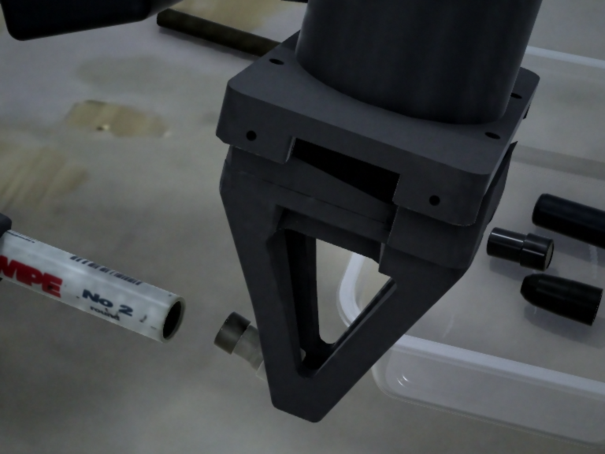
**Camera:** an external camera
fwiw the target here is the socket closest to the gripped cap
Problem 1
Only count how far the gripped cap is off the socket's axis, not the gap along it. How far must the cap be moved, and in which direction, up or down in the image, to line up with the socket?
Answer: 3.4 mm down

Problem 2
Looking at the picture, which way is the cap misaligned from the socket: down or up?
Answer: Up

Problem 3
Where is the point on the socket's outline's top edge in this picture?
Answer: [181, 300]

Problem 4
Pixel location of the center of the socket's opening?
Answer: [173, 320]

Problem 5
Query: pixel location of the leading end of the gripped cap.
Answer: [223, 327]

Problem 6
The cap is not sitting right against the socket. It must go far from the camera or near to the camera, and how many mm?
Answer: Near to the camera, by 2.3 mm.

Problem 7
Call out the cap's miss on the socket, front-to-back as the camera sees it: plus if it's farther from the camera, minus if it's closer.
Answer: +2.3 mm

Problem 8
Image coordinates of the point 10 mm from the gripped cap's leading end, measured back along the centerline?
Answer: [252, 345]

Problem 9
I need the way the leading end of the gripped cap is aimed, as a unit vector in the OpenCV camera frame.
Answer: [-0.85, -0.51, 0.09]

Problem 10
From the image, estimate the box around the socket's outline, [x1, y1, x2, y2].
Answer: [163, 300, 184, 339]

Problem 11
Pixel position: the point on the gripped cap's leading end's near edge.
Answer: [220, 327]

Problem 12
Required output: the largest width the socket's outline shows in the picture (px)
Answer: 41 px

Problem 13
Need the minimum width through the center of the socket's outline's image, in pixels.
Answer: 15 px

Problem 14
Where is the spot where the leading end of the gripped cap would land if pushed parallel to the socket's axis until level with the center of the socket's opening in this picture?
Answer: [180, 310]

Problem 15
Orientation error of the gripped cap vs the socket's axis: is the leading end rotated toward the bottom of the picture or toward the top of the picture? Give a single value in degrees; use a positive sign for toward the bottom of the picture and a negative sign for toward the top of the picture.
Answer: -10

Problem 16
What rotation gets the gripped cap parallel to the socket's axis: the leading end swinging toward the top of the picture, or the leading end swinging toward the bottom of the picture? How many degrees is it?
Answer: down, 10 degrees

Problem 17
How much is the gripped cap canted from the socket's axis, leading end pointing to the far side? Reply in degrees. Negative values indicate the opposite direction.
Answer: -14
